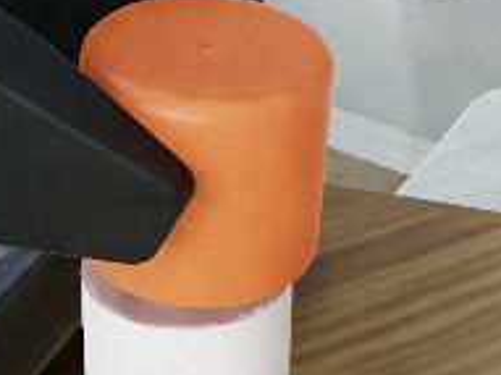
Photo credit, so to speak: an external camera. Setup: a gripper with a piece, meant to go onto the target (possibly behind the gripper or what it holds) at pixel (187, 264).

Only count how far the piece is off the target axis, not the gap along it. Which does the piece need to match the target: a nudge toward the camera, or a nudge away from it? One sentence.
It needs a nudge toward the camera.
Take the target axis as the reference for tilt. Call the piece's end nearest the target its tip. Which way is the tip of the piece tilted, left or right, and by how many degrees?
Left, 2 degrees
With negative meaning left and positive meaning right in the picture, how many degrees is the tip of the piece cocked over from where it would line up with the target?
-2°
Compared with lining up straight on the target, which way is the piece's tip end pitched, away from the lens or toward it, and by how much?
Away from the lens, 2°
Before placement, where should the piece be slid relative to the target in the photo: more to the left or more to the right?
It should be slid more to the left.
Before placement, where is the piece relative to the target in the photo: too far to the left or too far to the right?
It's too far to the right.
